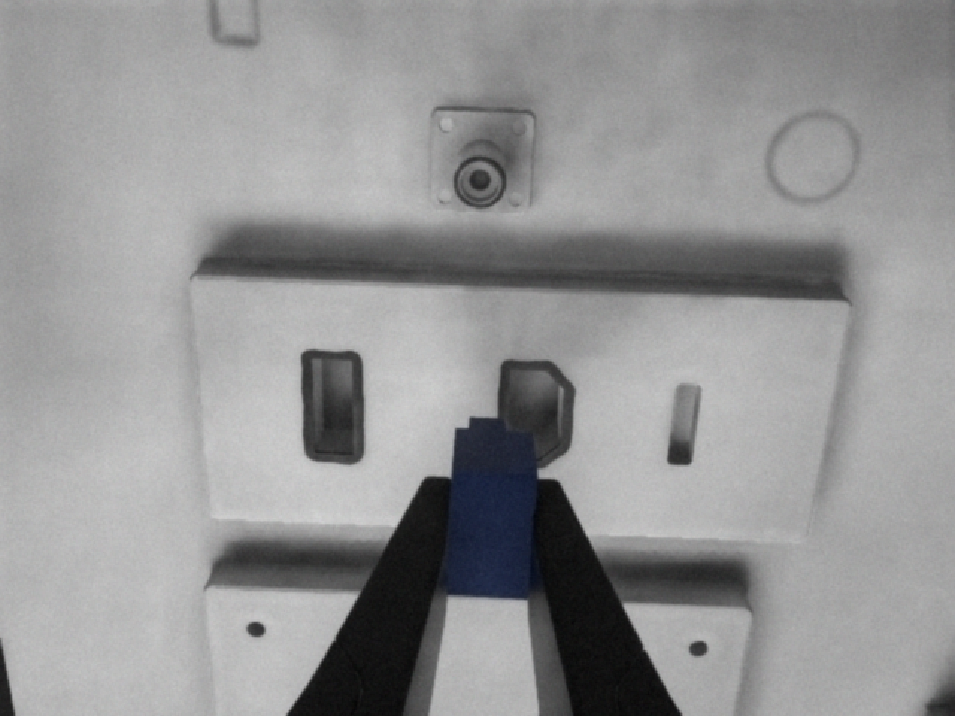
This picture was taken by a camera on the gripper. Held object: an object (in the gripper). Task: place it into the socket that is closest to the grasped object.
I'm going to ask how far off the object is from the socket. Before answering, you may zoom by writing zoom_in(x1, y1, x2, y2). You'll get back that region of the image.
zoom_in(330, 300, 640, 610)
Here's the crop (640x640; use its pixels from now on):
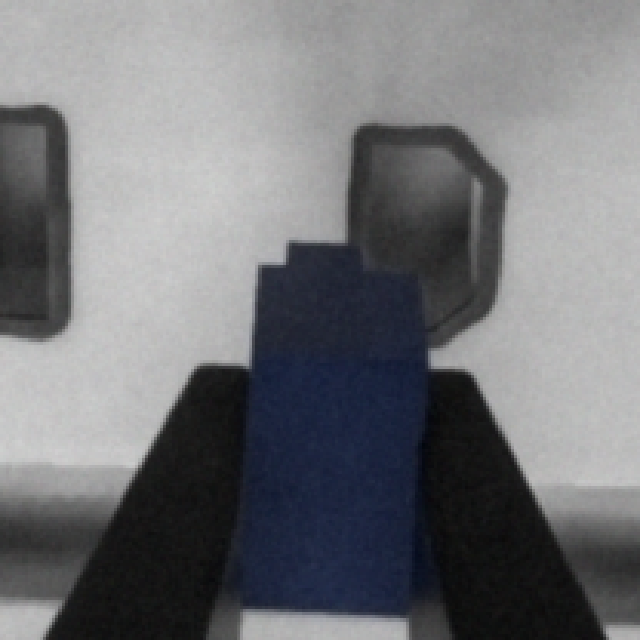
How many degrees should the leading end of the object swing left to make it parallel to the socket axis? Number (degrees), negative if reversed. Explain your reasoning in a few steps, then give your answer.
Leading end at (331, 333)
20 mm back along its center line: (331, 445)
If it were straight, that would be at (328, 464)
The difference has a component of 3.1 px right
At about 13.4 px/mm, that's 3.1 / 13.4 = 0.2 mm
Its back end leans asin(0.2 / 20) = 1° that way, so its leading end points left
Final answer: -1
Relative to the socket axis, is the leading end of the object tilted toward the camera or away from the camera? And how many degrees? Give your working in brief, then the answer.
If it were straight, the object would be seen about 29° from end-on
It's seen about 25° from end-on
Its back end leans 29 - 25 = 4° toward the camera, so its leading end points away from the camera
Final answer: Away, 4 degrees
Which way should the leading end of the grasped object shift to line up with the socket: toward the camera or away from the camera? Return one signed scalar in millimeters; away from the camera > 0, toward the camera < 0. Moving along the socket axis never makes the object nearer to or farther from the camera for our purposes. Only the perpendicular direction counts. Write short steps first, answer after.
Leading end at (331, 333), socket at (423, 241)
Gap along the axis ≈ 13.2 mm
Pushed straight in, it lands at (332, 262)
Its miss has a component of 19.1 px away from the camera
Scale that way ≈ 10.01 px/mm
Offset = 19.1 / 10.01 = 1.9 mm
Final answer: -1.9
